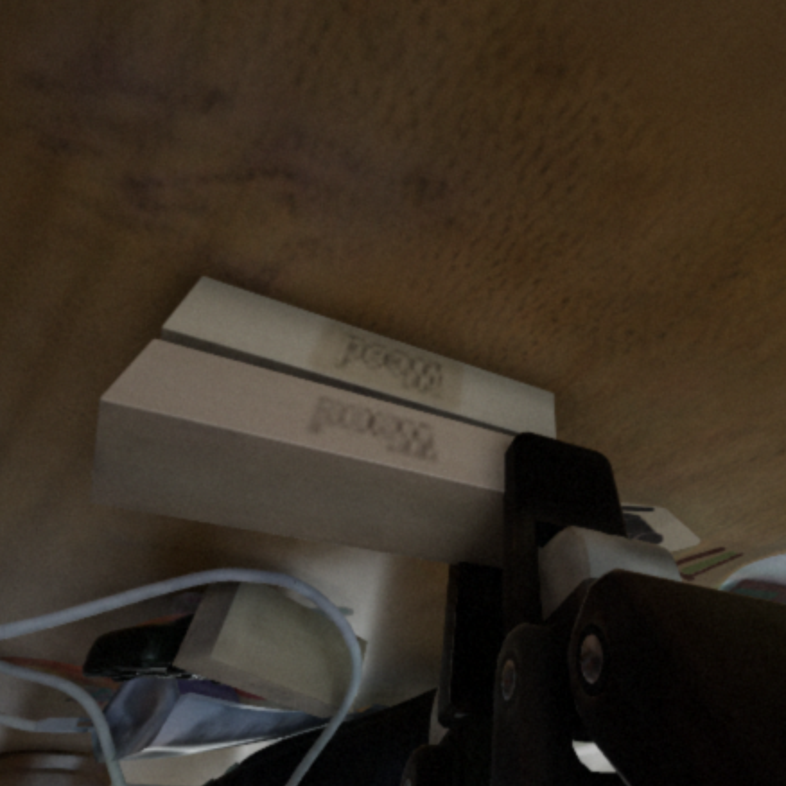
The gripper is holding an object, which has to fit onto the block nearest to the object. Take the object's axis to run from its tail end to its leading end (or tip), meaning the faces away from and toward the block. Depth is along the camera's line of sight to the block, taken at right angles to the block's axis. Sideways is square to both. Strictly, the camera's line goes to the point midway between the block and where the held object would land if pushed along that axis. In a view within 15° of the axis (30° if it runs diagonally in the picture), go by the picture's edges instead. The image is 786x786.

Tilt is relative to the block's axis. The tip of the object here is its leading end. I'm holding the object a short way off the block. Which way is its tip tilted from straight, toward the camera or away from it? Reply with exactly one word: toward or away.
away
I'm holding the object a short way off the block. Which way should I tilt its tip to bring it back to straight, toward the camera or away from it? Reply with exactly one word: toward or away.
toward
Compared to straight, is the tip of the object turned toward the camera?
No
